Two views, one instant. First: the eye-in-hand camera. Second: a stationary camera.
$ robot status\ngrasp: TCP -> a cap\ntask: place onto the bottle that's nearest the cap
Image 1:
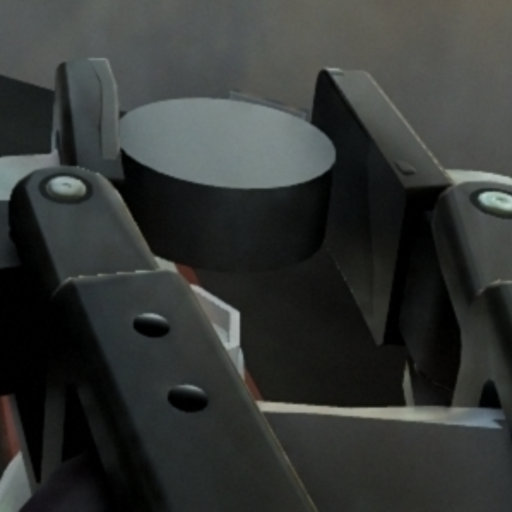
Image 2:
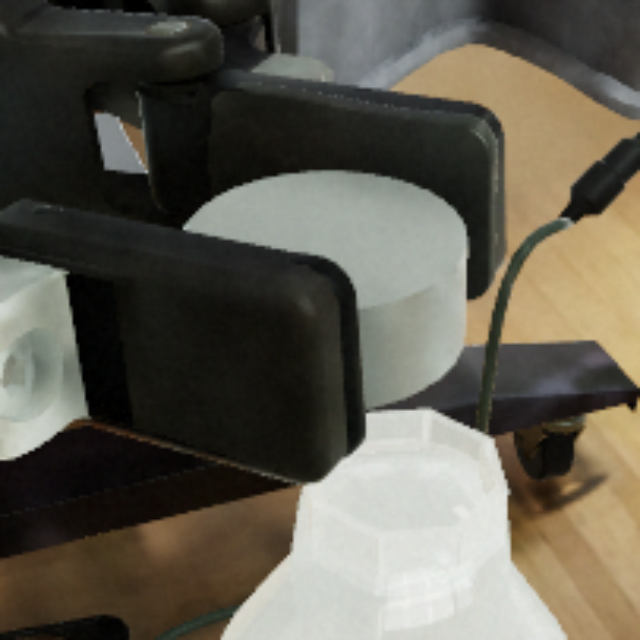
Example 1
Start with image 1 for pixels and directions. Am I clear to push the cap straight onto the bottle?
No. Swing the cap's top 2.5° to the far side, pivoting on its lower end. Shift the cap 6.3 mm left and 6.6 mm to the far side. Then slide it straight on.
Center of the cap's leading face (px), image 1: (215, 217)
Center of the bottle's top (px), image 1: (162, 317)
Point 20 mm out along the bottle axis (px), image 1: (172, 196)
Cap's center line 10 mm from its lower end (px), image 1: (222, 152)
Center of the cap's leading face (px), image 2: (328, 332)
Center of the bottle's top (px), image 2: (405, 470)
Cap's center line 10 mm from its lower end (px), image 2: (325, 252)
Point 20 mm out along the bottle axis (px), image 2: (411, 331)
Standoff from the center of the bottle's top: 20.4 mm
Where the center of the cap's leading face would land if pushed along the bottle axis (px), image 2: (328, 475)
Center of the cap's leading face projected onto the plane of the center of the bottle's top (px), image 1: (203, 346)
